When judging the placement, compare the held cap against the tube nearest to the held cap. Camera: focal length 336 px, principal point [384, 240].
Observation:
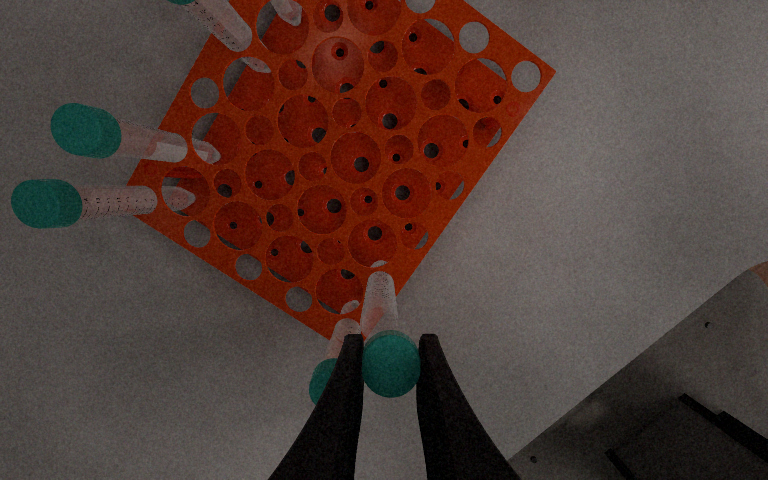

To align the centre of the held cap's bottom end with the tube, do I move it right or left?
left

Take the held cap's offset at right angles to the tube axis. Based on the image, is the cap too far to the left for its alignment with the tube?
No

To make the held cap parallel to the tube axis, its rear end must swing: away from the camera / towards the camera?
away

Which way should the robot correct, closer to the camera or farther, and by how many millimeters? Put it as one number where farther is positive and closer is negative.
-3.2 mm

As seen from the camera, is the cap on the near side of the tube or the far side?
far
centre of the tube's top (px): [379, 324]
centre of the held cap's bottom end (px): [390, 359]
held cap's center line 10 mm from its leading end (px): [390, 366]
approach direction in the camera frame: [0.01, -0.15, 0.99]
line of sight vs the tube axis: 22.6°
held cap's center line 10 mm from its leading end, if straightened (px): [390, 374]
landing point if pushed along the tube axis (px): [389, 331]
